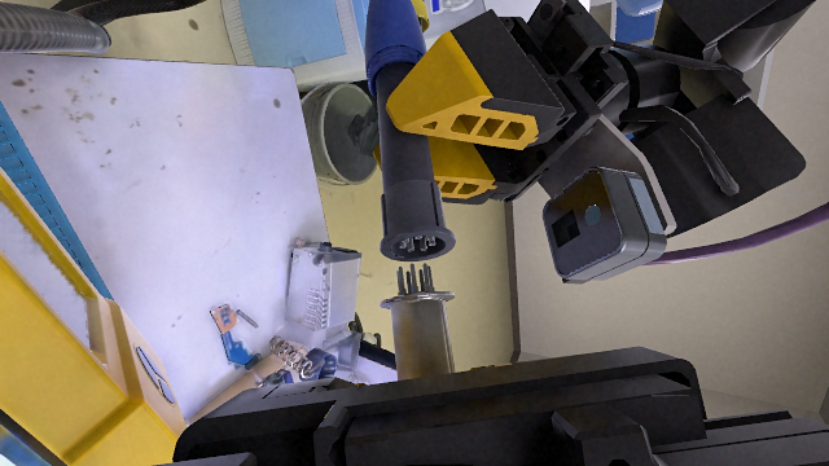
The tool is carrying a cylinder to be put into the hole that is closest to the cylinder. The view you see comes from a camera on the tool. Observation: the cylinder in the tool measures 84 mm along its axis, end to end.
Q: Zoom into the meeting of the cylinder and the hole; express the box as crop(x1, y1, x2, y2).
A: crop(360, 210, 560, 410)
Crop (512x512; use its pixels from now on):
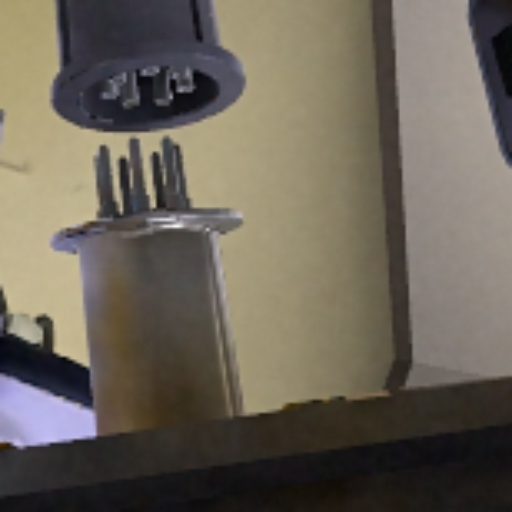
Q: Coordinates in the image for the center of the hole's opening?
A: [149, 97]
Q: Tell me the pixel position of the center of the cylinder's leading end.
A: [136, 146]
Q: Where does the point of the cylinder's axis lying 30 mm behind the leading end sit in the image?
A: [161, 348]
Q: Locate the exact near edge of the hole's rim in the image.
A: [146, 69]
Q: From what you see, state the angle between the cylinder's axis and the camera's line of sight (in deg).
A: 76.4°
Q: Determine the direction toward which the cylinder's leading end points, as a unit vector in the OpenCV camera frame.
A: [-0.12, -0.94, 0.33]
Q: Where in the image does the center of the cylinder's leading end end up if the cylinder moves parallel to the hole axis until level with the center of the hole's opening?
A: [132, 108]
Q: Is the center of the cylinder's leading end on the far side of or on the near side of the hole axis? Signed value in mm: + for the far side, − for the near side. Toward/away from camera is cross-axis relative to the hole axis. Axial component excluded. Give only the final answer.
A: 4
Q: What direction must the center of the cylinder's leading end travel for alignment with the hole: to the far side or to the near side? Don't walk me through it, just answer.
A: Near side
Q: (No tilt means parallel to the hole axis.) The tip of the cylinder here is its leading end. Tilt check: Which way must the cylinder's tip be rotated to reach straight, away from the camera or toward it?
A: The tip must be rotated 6.1° away from the camera.
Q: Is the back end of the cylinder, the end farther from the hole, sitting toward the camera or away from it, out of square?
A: Away from it
